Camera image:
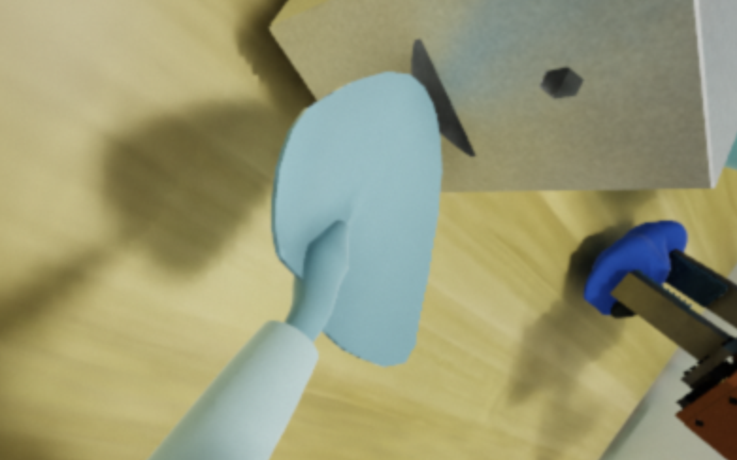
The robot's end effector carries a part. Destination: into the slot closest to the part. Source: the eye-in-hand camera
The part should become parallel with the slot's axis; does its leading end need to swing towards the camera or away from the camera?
towards
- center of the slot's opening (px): (435,105)
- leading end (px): (432,108)
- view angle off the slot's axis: 49 degrees
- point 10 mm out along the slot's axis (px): (422,127)
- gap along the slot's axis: 2.0 mm
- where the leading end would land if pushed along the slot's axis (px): (435,104)
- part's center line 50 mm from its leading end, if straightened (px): (360,229)
